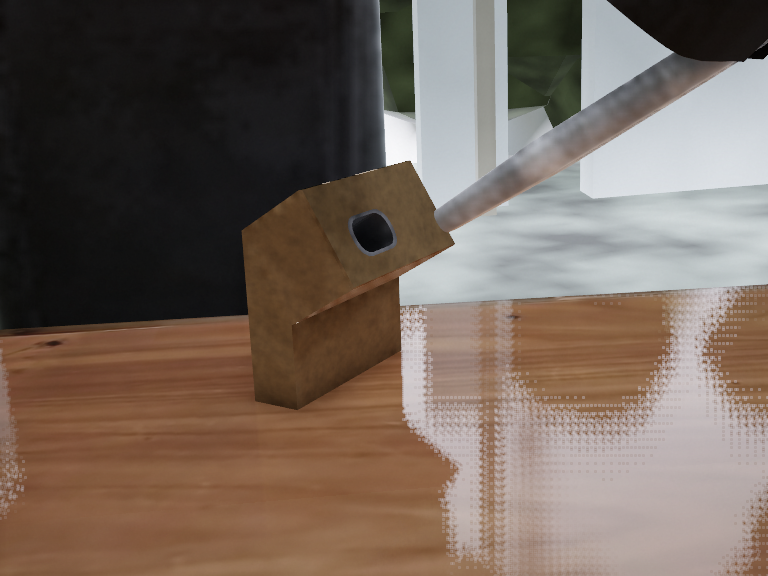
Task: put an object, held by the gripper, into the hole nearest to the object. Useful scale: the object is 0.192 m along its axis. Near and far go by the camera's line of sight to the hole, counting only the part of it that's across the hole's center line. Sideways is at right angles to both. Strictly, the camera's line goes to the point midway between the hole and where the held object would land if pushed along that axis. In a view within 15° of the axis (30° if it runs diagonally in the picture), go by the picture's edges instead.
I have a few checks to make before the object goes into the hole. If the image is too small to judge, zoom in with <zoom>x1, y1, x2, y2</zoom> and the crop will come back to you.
<zoom>300, 100, 580, 380</zoom>
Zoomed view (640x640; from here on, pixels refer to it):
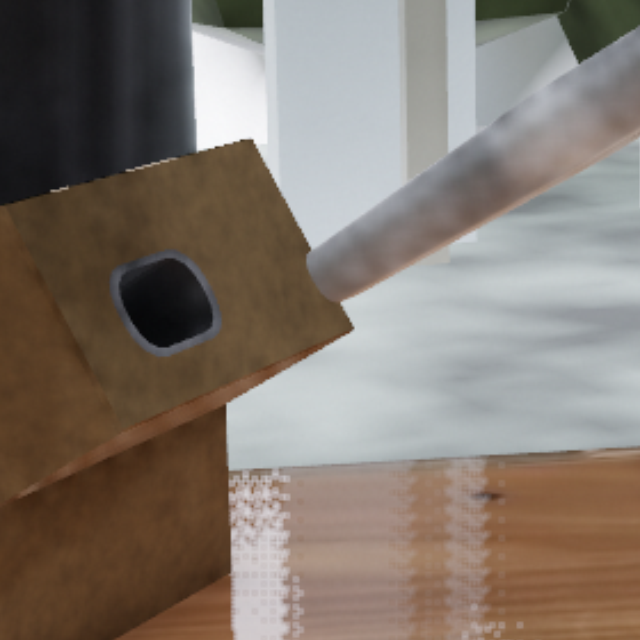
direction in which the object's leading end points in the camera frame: [-0.70, 0.42, 0.58]
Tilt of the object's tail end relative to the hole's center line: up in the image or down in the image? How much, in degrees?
1° up
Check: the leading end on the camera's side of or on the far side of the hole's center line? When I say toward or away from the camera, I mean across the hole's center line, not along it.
far side
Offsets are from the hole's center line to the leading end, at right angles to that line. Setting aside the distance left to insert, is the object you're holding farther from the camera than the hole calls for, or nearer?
Farther
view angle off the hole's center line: 55°
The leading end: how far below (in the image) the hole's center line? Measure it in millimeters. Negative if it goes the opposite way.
6.4
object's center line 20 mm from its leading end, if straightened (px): (489, 180)
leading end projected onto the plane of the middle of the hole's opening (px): (222, 340)
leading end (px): (334, 272)
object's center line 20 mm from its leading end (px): (487, 177)
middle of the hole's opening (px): (166, 302)
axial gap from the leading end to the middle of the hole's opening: 16.0 mm
